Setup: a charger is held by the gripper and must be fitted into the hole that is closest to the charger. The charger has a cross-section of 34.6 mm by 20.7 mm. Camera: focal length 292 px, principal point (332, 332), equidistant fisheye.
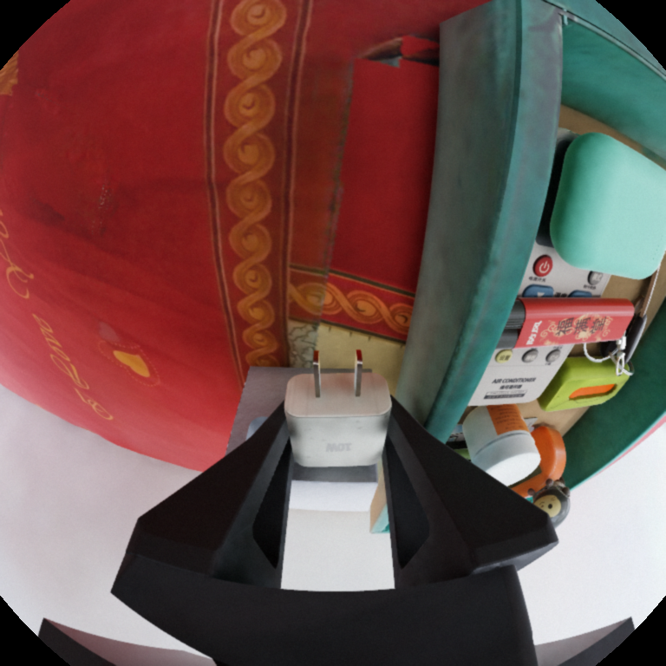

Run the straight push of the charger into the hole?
Not yet. Tilt the charger's rear end 2° left and 9° to the near side, pivoting on its leading end. Twist it 3° clockwise, as seen from its rear end. Shift the charger 20.7 mm left and 10.4 mm to the far side. Then slide it straight in.

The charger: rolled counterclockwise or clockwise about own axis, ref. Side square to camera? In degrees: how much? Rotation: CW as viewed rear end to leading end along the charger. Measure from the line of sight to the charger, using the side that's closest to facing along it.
counterclockwise, 2°

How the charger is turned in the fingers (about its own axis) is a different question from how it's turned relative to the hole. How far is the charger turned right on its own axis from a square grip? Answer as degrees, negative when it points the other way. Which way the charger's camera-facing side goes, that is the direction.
1

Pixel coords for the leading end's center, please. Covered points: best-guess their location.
(337, 446)

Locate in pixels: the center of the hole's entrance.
(285, 438)

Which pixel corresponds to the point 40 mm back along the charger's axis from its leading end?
(337, 370)

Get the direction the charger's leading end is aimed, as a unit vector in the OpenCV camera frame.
[0.01, 0.84, 0.54]

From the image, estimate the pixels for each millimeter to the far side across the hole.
2.0

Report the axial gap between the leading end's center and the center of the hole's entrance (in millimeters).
5.4 mm

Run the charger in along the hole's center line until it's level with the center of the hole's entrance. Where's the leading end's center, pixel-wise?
(337, 451)

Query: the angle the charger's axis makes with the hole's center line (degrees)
9°

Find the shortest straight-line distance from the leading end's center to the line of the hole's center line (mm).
23.2 mm
